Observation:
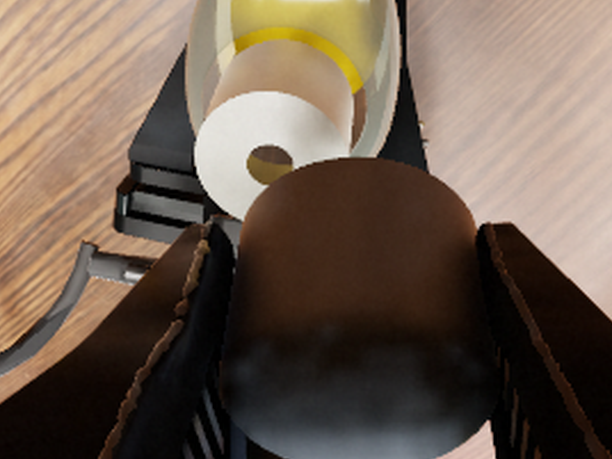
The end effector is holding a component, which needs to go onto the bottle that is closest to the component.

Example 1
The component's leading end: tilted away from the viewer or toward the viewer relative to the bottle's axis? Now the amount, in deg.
8° toward
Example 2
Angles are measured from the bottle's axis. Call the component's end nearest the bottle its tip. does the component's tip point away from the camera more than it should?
no
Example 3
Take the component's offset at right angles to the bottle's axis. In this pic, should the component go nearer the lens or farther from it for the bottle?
Farther
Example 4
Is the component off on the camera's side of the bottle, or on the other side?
the camera's side
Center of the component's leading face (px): (359, 251)
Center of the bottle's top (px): (270, 165)
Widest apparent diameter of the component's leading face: 239 px
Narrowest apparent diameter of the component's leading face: 171 px
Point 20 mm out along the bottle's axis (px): (255, 229)
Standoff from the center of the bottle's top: 28.0 mm
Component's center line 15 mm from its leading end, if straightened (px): (358, 321)
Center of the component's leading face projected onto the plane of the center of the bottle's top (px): (360, 156)
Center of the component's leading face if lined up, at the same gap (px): (248, 260)
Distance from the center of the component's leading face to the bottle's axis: 15.3 mm
